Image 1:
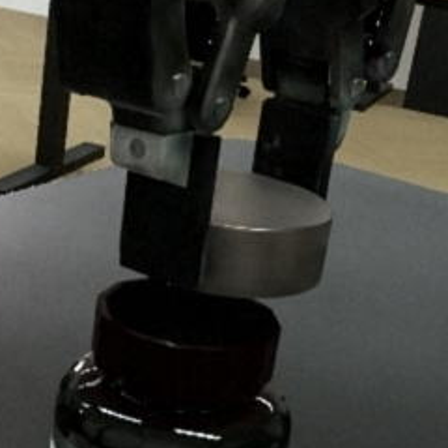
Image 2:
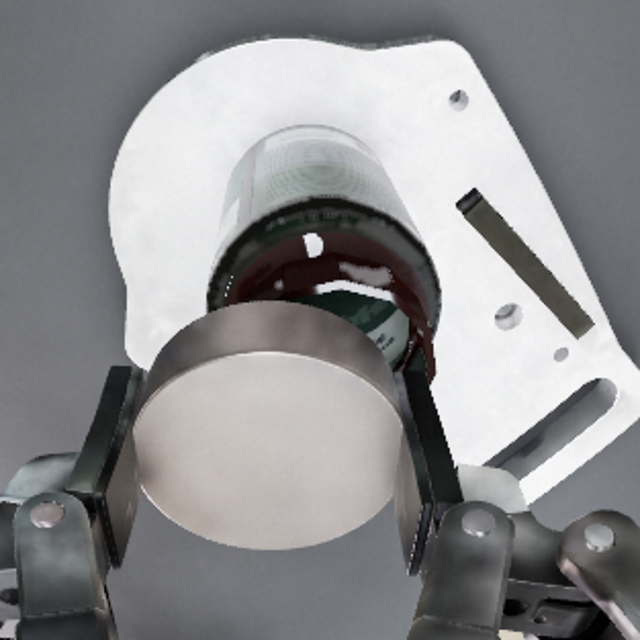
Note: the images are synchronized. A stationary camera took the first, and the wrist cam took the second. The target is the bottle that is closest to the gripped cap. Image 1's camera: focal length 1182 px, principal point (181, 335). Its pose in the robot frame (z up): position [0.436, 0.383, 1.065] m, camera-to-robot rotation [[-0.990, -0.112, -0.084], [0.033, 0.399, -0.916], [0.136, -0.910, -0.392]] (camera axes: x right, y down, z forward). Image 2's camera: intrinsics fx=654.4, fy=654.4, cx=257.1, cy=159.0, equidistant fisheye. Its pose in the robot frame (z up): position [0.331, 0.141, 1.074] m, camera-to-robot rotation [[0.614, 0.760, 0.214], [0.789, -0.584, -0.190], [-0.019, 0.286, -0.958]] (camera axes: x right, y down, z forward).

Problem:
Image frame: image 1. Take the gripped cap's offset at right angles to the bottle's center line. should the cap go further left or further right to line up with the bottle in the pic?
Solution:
further left
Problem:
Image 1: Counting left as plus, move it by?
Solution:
6 mm
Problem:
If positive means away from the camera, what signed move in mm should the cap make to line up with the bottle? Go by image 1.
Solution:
-13 mm
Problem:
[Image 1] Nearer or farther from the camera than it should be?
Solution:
farther
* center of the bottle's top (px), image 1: (189, 311)
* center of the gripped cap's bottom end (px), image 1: (220, 260)
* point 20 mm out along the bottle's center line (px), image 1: (200, 238)
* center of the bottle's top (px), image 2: (333, 373)
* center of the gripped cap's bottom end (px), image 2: (270, 408)
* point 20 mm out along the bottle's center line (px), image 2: (341, 429)
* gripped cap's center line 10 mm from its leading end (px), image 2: (270, 438)
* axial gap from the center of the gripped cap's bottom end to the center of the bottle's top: 10 mm
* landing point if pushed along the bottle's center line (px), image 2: (270, 380)
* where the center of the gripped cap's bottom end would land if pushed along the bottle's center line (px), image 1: (214, 296)
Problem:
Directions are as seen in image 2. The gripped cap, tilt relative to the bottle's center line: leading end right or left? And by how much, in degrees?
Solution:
0 degrees
